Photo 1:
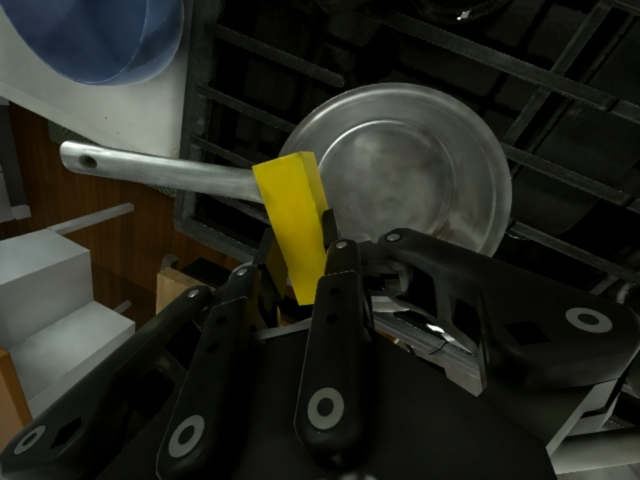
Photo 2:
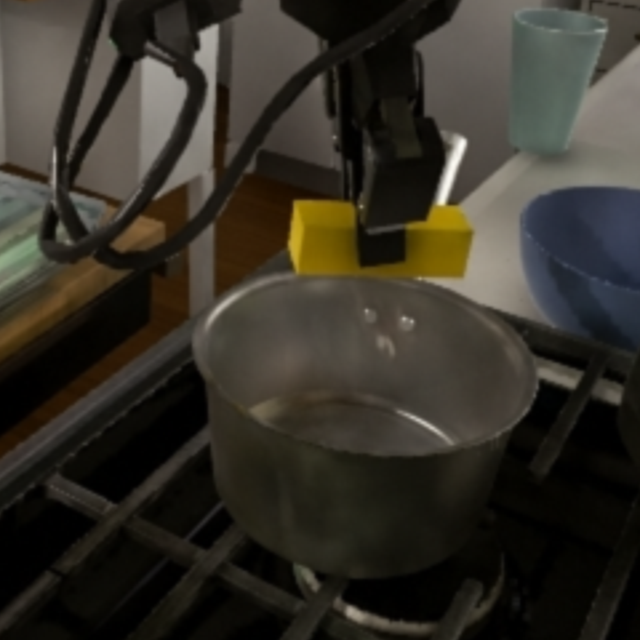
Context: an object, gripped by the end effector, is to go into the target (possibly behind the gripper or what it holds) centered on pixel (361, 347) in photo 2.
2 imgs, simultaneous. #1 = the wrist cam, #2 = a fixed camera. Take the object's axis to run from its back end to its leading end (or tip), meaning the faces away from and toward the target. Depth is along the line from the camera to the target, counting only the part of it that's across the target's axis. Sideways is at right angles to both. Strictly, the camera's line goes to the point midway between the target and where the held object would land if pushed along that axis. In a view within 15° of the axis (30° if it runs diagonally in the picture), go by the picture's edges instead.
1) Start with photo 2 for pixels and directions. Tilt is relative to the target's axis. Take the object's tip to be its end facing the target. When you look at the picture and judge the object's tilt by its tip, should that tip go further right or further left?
The tip should go further right.
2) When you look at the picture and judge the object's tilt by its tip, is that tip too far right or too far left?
The tip is too far left.
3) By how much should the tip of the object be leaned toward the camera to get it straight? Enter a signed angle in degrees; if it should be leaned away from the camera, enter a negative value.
2°
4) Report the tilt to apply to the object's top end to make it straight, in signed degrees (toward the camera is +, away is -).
-2°
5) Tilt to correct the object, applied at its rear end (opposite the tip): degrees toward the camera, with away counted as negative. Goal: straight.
-2°
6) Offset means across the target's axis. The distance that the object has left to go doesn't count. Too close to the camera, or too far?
Too far.
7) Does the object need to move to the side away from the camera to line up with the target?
No
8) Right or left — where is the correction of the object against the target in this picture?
Left
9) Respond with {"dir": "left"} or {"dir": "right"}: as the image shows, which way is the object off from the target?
{"dir": "right"}
